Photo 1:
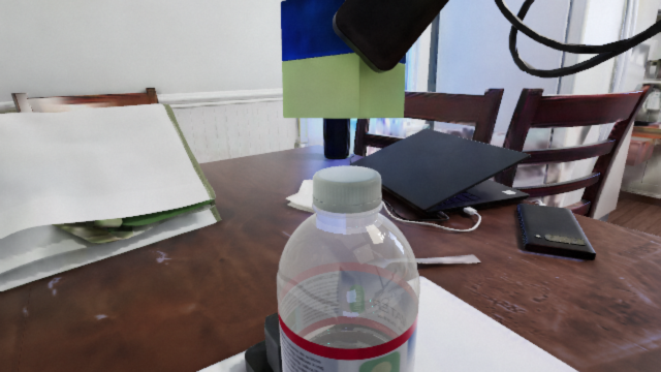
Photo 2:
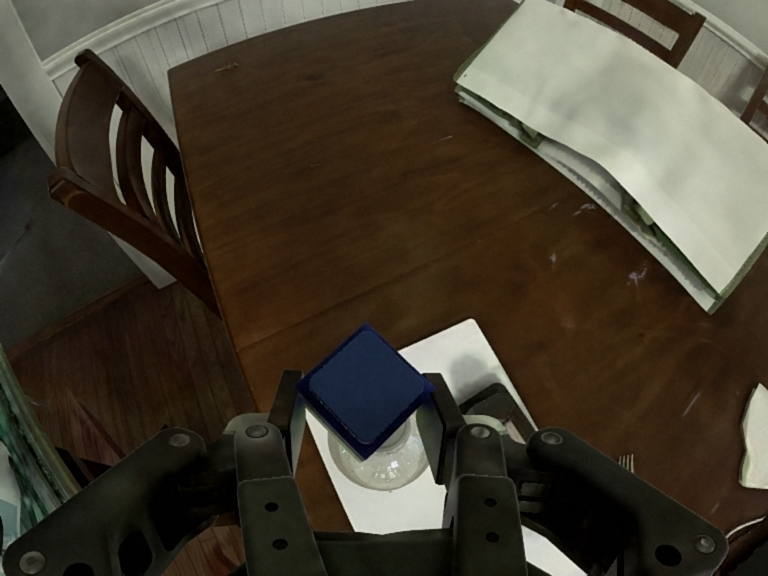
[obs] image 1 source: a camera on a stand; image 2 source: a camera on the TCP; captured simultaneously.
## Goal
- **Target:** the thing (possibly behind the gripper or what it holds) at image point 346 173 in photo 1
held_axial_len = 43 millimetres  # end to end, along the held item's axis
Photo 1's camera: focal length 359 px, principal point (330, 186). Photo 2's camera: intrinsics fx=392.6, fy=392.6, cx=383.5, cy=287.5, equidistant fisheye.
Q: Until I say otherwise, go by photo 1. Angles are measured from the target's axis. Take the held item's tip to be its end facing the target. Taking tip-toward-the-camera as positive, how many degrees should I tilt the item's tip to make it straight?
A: -7 degrees
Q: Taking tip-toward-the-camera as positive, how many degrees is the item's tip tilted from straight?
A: 7 degrees
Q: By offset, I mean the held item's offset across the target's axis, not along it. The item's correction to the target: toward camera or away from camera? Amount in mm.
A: Away from camera, 7.7 mm.
